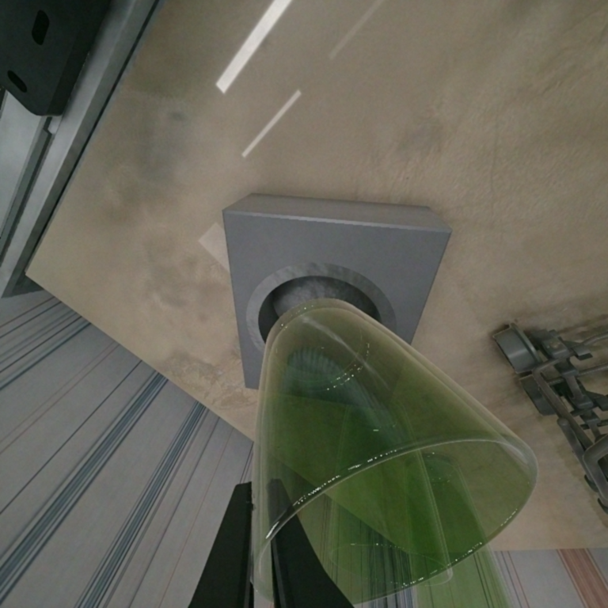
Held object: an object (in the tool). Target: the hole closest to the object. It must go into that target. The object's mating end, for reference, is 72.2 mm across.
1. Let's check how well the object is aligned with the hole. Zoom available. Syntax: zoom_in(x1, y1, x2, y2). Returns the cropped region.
zoom_in(80, 210, 450, 580)
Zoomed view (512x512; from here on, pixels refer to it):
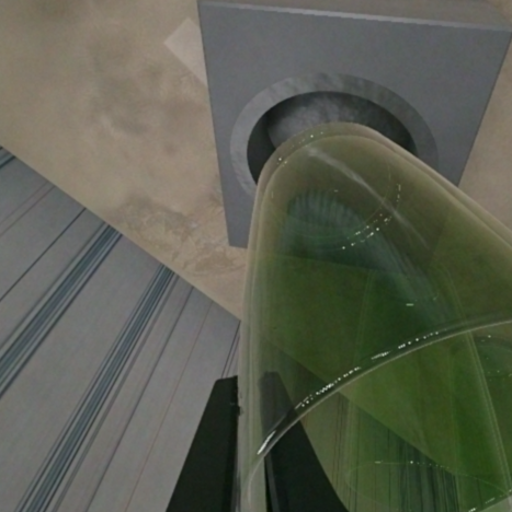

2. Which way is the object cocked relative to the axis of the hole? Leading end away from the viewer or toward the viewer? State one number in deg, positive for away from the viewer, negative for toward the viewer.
+9

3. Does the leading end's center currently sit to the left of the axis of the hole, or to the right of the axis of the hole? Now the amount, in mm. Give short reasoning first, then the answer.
Leading end at [330, 187], hole at [329, 168]
Gap along the axis ≈ 12.3 mm
Pushed straight in, it lands at [333, 168]
Its miss has a component of 3.4 px to the right
Scale that way ≈ 2.23 px/mm
Offset = 3.4 / 2.23 = 1.5 mm
=> 1.5 mm right

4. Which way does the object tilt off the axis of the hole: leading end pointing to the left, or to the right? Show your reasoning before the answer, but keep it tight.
Leading end at [330, 187]
50 mm back along its center line: [373, 283]
If it were straight, that would be at [311, 297]
The difference has a component of 57.7 px to the right
At about 3.34 px/mm, that's 57.7 / 3.34 = 17.3 mm
Its back end leans asin(17.3 / 50) = 20° that way, so its leading end points to the left
=> Left
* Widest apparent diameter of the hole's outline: 174 px
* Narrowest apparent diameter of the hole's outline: 135 px
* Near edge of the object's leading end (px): [337, 120]
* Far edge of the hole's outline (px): [320, 225]
